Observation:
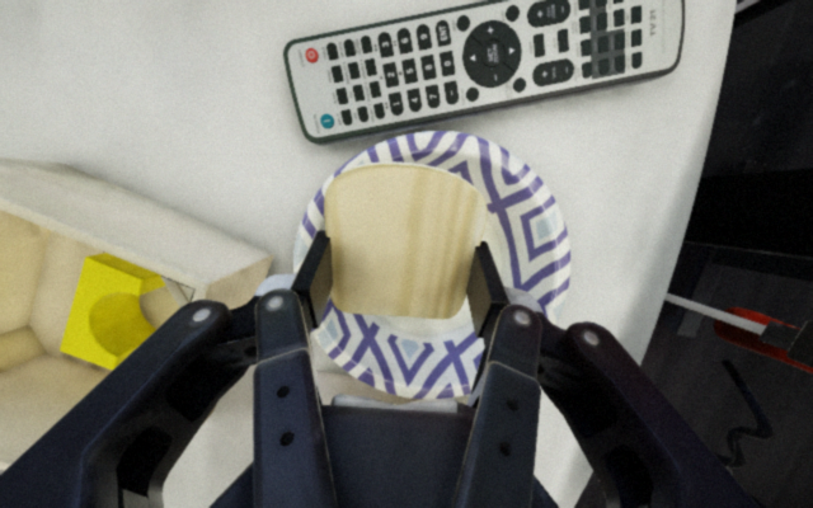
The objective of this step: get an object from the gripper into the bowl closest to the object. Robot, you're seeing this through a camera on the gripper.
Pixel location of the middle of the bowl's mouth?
(434, 280)

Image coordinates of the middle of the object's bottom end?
(402, 243)

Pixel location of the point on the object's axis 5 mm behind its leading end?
(403, 247)

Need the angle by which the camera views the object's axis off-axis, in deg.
23

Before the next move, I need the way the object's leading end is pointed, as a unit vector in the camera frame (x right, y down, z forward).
[-0.01, -0.43, 0.90]

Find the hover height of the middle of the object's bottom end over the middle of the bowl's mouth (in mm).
17

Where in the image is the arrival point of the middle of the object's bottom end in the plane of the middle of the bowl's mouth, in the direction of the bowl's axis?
(402, 238)

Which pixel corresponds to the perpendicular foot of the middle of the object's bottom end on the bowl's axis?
(439, 291)

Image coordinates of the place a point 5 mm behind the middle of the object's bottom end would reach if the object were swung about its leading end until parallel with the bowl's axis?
(403, 245)

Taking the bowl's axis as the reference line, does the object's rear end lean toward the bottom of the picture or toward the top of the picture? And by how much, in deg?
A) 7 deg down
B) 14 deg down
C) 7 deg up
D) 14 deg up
B

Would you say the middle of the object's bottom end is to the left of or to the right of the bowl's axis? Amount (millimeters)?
17 mm left

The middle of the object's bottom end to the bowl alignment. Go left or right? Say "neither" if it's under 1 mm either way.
Right

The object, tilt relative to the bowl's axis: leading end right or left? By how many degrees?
1 deg right

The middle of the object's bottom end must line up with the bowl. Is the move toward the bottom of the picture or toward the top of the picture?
Down

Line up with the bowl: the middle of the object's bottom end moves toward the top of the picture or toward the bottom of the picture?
Down
